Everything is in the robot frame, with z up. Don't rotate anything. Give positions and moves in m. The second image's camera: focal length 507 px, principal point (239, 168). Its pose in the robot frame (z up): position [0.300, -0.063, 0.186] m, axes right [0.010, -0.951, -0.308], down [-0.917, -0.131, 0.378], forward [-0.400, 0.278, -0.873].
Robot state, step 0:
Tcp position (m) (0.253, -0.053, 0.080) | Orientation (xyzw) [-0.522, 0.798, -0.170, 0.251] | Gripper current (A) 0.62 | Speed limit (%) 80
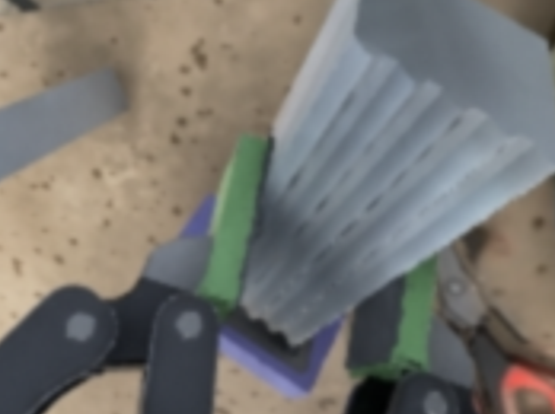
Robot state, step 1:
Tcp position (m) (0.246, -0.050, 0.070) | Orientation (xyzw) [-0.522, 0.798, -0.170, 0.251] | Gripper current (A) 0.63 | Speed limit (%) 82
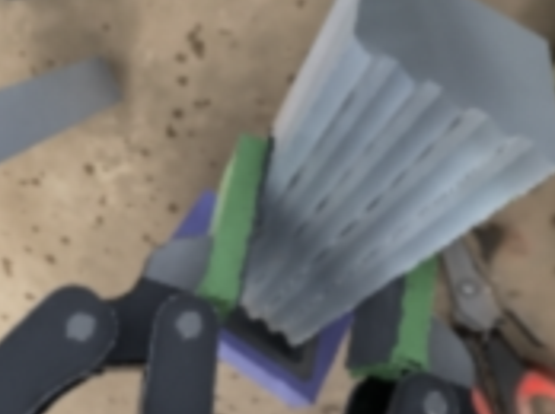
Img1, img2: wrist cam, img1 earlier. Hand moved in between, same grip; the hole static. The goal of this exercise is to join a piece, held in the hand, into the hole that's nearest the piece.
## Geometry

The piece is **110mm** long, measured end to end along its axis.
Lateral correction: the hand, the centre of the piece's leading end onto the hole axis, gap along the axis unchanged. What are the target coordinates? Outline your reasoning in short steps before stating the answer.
Now at (0.246, -0.050, 0.070)
Move by (-0.003, -0.004, 0.001)
x: 0.246 - 0.003 = 0.243
y: -0.050 - 0.004 = -0.054
z: 0.070 + 0.001 = 0.071
Final answer: (0.243, -0.054, 0.071)
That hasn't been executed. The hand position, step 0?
(0.253, -0.053, 0.080)
